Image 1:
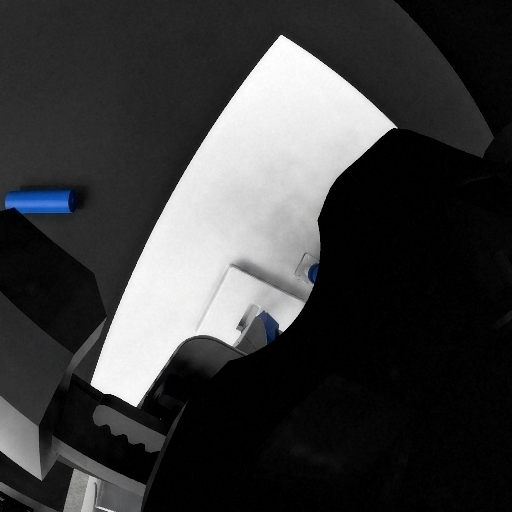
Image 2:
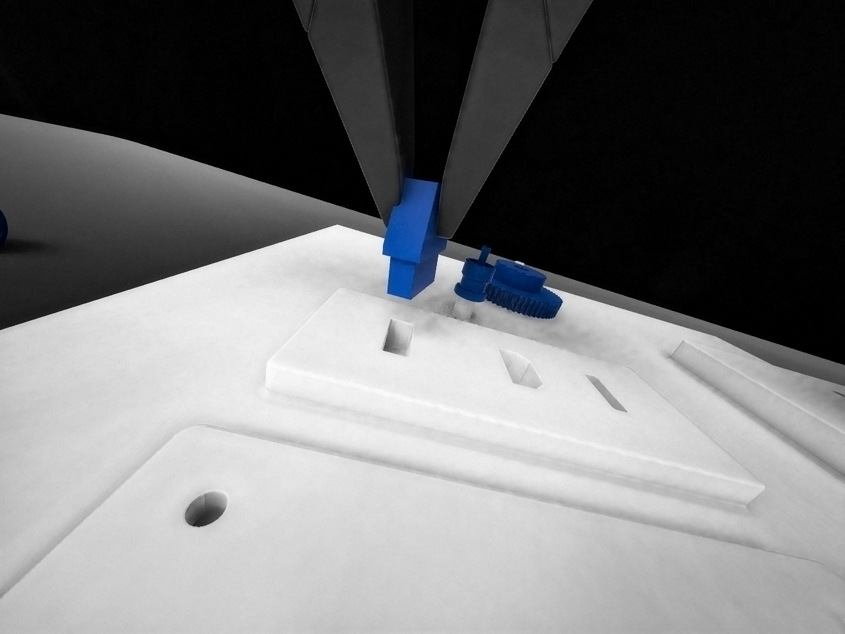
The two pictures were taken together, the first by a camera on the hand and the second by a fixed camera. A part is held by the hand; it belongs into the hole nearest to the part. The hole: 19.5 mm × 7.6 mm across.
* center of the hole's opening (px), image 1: (248, 318)
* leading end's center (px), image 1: (255, 324)
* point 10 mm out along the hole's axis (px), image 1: (252, 324)
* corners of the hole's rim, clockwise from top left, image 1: (250, 302), (260, 307), (246, 333), (235, 329)
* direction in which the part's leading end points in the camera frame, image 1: [-0.14, -0.12, 0.98]
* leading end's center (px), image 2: (412, 286)
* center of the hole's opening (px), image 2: (399, 335)
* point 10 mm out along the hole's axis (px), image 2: (408, 304)
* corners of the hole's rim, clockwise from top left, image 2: (391, 318), (414, 324), (409, 357), (380, 349)
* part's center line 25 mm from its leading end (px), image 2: (426, 186)
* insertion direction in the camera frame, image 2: [-0.27, 0.88, 0.39]
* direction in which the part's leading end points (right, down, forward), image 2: [-0.14, 0.89, 0.43]
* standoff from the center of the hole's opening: 14.5 mm
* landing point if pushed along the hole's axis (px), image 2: (399, 332)
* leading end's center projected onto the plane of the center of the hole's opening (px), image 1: (249, 315)

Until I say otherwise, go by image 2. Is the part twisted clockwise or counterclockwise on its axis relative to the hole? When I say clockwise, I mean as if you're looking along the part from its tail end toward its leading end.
clockwise

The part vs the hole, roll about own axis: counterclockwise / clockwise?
clockwise

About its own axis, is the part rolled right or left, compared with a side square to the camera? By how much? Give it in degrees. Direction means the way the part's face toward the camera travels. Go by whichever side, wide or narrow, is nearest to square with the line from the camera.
left, 20 deg

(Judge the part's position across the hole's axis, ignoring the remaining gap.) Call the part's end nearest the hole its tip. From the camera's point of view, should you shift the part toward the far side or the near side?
The near side

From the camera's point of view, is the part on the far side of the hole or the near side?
The far side

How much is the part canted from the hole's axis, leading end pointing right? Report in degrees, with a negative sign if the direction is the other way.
8

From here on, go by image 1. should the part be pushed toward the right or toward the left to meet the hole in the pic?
toward the left

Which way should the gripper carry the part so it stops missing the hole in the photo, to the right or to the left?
It should carry it to the left.
